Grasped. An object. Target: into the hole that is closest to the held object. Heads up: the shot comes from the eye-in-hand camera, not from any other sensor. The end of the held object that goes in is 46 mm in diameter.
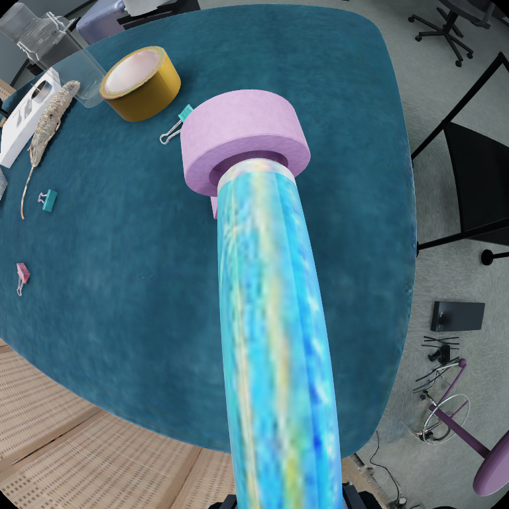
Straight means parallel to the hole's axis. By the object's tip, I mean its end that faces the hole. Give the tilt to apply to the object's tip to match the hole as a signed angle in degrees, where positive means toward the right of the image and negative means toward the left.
-4°
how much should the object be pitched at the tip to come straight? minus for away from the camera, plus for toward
+20°
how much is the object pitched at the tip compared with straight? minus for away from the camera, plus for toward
-20°
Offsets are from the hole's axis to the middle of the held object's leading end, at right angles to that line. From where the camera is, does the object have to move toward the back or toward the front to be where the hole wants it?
back
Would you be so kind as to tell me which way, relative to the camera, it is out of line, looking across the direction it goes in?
Toward the camera
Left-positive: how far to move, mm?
2.7 mm
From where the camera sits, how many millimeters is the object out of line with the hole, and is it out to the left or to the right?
2.7 mm, to the right
